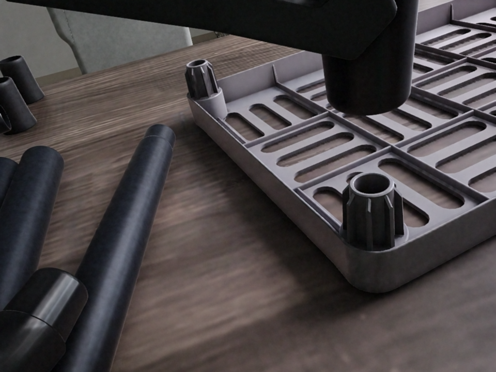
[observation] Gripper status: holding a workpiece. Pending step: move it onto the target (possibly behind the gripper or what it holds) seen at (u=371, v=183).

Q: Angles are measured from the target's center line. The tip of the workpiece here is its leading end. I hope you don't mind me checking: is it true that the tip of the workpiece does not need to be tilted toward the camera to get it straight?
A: No

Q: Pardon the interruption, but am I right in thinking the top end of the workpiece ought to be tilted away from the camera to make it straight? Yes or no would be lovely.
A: Yes

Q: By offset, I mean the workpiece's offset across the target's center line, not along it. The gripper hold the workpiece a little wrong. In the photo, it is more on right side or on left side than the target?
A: Left side

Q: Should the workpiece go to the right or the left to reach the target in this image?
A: The right

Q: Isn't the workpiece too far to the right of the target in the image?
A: No

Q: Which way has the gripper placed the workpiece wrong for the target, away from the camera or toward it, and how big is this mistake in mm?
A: Toward the camera, 2.7 mm.

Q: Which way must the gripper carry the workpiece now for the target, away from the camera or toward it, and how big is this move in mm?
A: Away from the camera, 2.7 mm.

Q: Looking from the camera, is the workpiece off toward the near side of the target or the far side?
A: Near side
